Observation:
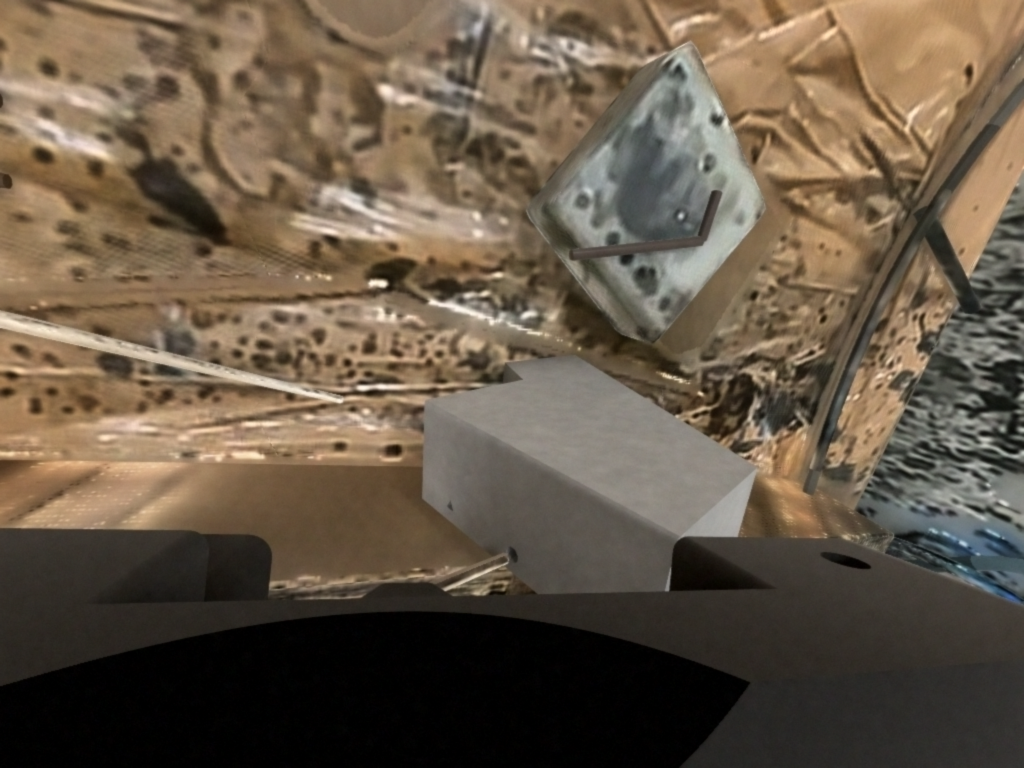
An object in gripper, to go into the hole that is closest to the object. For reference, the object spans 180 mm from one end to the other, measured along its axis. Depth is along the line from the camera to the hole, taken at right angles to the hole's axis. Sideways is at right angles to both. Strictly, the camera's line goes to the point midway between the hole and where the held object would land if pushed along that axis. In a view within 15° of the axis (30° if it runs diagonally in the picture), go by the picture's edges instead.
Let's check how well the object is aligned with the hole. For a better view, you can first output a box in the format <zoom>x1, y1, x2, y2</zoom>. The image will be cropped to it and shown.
<zoom>440, 510, 540, 610</zoom>
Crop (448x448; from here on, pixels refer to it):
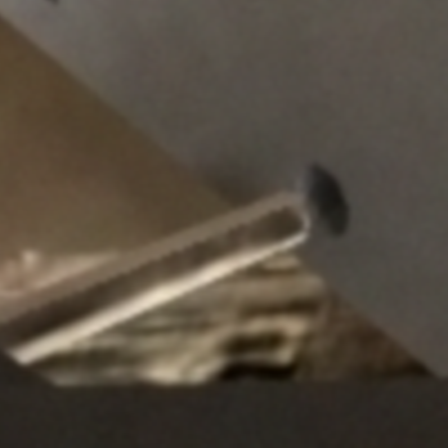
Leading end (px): (301, 212)
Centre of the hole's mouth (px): (322, 201)
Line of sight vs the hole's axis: 54.9°
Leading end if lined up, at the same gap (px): (305, 211)
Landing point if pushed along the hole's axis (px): (318, 202)
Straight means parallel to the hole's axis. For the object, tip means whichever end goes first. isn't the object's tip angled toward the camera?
yes
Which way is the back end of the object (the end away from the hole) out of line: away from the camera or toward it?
Away from the camera
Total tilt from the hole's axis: 11.4°
